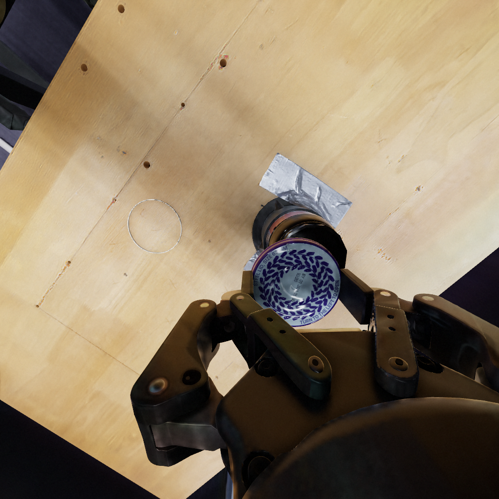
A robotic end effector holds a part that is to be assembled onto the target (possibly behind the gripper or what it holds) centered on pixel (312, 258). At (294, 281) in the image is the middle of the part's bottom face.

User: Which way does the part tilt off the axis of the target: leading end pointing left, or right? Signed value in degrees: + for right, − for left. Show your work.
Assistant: Leading end at (294, 281)
10 mm back along its center line: (297, 287)
If it were straight, that would be at (296, 287)
The difference has a component of 0.5 px right
At about 1.43 px/mm, that's 0.5 / 1.43 = 0.3 mm
Its tail end leans asin(0.3 / 10) = 2° that way, so its leading end points left
Answer: -2

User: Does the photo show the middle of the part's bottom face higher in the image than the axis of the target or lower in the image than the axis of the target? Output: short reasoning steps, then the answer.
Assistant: Leading end at (294, 281), target at (312, 258)
Gap along the axis ≈ 29.1 mm
Pushed straight on, it lands at (288, 269)
Its miss has a component of 10.6 px down in the image
Scale that way ≈ 1.1 px/mm
Offset = 10.6 / 1.1 = 9.6 mm
Answer: Lower

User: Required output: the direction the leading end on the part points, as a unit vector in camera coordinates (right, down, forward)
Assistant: [-0.01, -0.23, 0.97]

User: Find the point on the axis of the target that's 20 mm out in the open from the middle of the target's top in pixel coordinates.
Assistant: (318, 266)

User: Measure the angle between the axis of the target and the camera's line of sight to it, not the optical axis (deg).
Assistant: 22

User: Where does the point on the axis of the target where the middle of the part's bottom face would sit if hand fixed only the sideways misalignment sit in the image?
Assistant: (321, 270)
